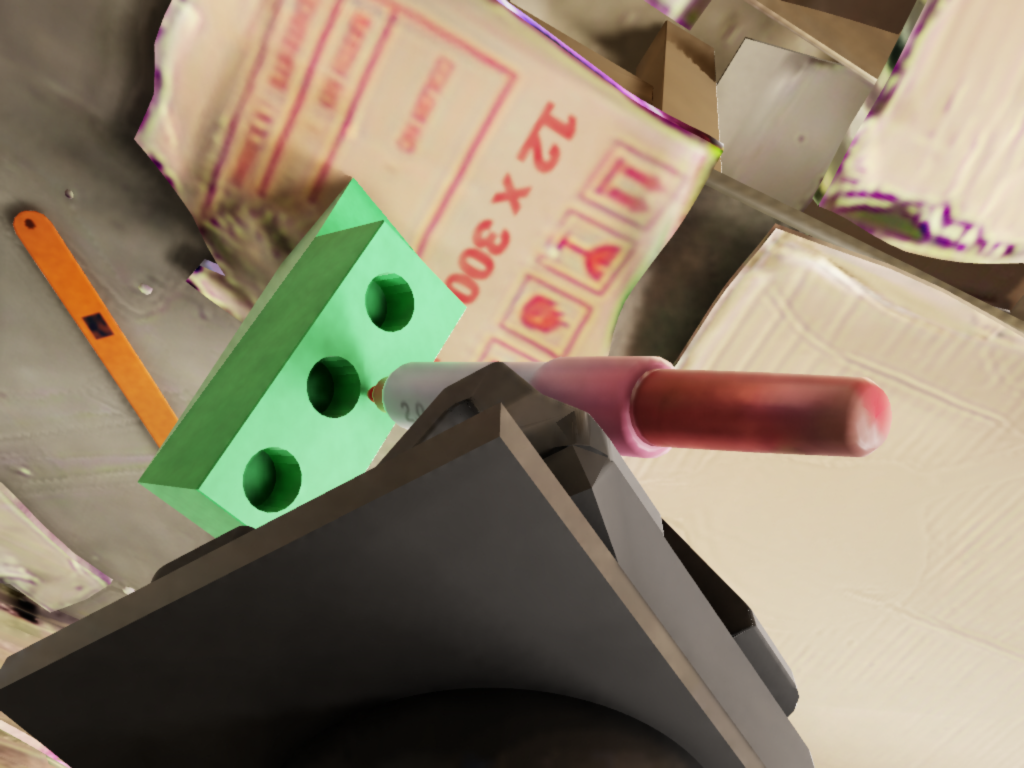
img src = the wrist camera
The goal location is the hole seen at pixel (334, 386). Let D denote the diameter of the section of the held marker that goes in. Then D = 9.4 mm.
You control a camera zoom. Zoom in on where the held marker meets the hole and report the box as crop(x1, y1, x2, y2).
crop(270, 300, 450, 480)
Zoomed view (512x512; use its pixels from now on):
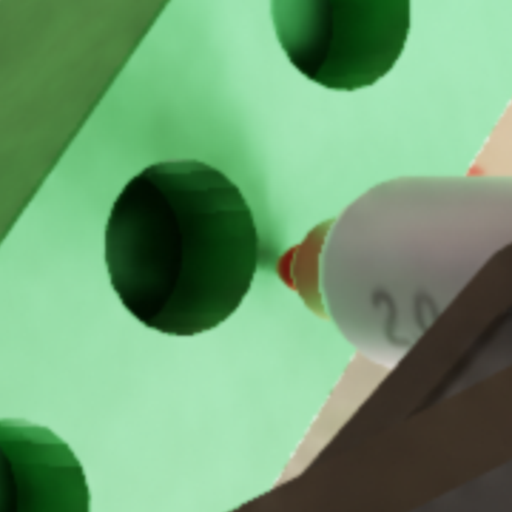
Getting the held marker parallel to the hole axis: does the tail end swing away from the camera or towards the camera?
Away
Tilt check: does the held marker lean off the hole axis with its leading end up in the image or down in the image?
Up
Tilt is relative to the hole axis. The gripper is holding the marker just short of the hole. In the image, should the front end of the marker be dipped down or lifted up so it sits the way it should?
down
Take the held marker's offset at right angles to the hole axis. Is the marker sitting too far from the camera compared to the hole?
Yes
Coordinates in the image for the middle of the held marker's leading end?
(285, 267)
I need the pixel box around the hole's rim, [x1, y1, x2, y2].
[104, 159, 257, 335]
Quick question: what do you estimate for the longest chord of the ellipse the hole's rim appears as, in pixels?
176 px
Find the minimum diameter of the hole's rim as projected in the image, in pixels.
151 px
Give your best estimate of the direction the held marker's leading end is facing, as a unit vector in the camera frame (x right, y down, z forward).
[-0.62, -0.02, 0.78]
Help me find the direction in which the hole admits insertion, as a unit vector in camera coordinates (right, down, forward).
[-0.66, 0.02, 0.75]
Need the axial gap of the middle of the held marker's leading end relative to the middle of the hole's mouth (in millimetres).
0.9 mm
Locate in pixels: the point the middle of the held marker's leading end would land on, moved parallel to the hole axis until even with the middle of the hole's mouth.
(279, 267)
